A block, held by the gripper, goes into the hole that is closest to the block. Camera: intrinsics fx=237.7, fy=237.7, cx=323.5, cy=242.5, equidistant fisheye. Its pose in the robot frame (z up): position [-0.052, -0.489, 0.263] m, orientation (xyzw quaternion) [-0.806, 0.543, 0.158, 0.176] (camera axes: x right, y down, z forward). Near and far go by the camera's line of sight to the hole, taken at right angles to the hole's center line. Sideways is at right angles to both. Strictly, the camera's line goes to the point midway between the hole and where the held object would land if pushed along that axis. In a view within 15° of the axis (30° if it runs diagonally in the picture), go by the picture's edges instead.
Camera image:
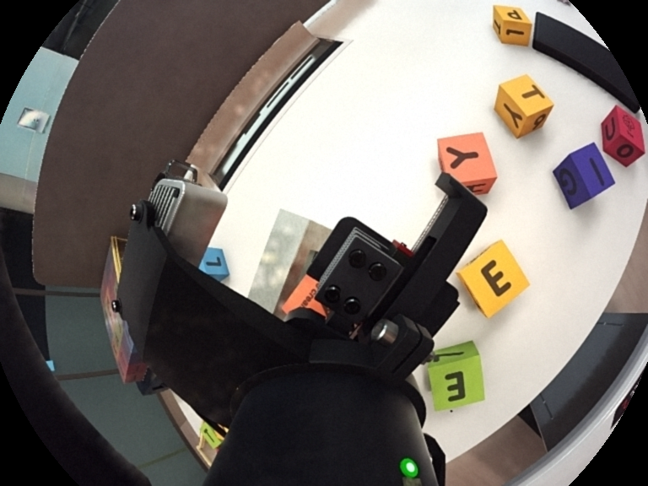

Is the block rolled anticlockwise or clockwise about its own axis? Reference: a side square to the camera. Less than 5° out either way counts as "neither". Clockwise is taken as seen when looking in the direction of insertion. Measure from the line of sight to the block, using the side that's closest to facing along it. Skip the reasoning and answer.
anticlockwise

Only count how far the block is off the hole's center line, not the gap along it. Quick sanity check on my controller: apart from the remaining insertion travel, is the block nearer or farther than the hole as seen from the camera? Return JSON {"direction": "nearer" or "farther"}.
{"direction": "nearer"}

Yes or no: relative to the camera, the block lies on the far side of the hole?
No

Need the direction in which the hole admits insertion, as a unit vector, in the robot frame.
[0.00, 1.00, 0.00]

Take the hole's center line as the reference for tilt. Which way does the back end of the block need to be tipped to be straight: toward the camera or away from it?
The back end needs to be tipped away from the camera.

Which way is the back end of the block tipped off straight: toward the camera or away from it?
The back end is tipped toward the camera.

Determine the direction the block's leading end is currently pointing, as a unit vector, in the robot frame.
[0.23, 0.97, -0.09]

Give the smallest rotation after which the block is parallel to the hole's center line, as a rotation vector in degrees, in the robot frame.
[5, 0, 13]

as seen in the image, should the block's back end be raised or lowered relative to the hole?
it should be raised.
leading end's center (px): (318, 284)
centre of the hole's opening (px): (313, 279)
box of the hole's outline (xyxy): [287, 249, 335, 307]
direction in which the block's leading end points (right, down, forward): [-0.67, -0.54, 0.51]
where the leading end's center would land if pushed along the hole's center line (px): (302, 276)
